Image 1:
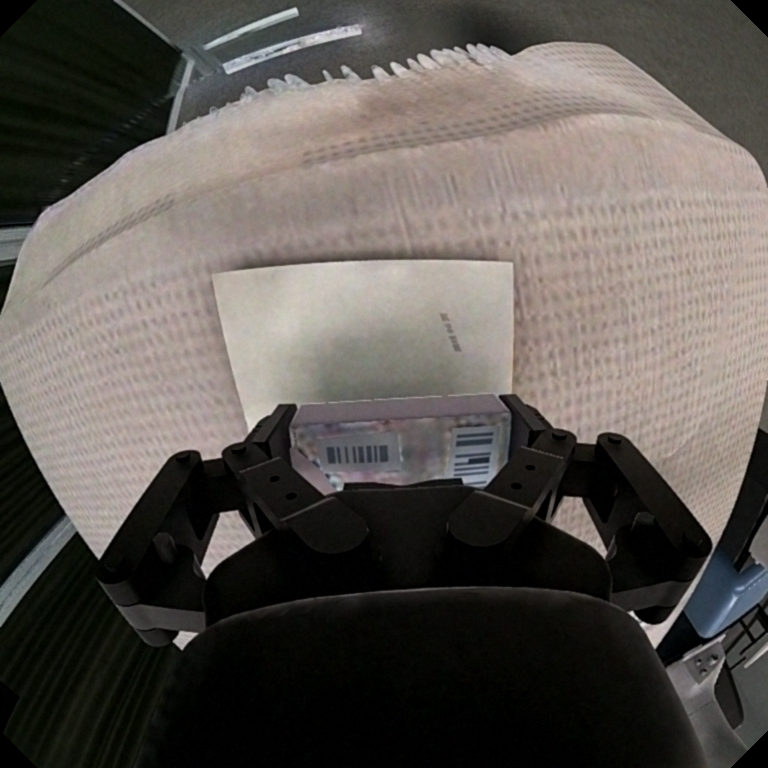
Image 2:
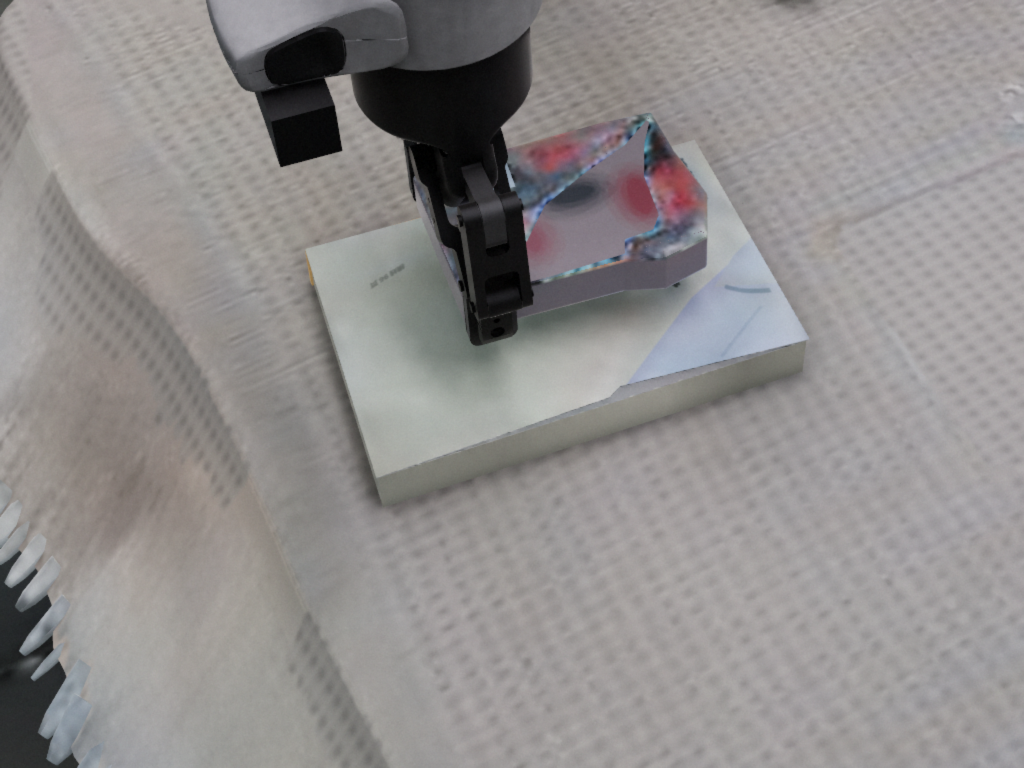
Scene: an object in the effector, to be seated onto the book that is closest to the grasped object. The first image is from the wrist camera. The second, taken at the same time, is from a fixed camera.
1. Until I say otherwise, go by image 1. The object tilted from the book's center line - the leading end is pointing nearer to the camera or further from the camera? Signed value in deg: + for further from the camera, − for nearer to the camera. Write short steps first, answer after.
Leading end at [396, 512]
10 mm back along its center line: [397, 525]
If it were straight, that would be at [396, 526]
The difference has a component of 0.4 px nearer to the camera
At about 1.51 px/mm, that's 0.4 / 1.51 = 0.3 mm
Its rear end leans asin(0.3 / 10) = 2° that way, so its leading end points further from the camera
Answer: 2
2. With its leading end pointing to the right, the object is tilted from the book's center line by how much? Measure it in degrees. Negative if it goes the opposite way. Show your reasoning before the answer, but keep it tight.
Leading end at [396, 512]
10 mm back along its center line: [397, 525]
If it were straight, that would be at [396, 526]
The difference has a component of 0.4 px to the right
At about 2.13 px/mm, that's 0.4 / 2.13 = 0.2 mm
Its rear end leans asin(0.2 / 10) = 1° that way, so its leading end points to the left
Answer: -1
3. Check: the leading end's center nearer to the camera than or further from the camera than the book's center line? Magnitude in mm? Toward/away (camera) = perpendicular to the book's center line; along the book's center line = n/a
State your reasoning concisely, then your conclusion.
Image 1: leading end at [396, 512], book at [378, 459]
Image 2: leading end at [570, 239], book at [545, 297]
Let g be the gap along the axis, d the offset away from image 1's camera, and s the offset to the right in image 1
s ≈ 8.9 mm
In image 1 it looks 26.3 mm out along the axis: 0.54 g + 0.84 d - 0.04 s = 26.3
In image 2 it looks 12.5 mm across the axis (right is positive): 0.97 d - 0.26 s = 12.5
Solving: g = 25.6 mm, d = 15.3 mm
Answer: Further, 15.3 mm
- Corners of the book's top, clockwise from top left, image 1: [212, 275], [513, 247], [491, 571], [293, 582]
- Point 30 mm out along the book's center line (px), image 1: [377, 494]
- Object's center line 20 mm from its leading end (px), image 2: [568, 209]
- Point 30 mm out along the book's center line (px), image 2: [543, 254]
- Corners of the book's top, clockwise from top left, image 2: [290, 252], [694, 138], [815, 343], [377, 476]
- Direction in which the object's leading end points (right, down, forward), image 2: [0.06, 0.63, 0.78]
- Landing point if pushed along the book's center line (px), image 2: [570, 276]
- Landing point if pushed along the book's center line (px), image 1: [394, 482]
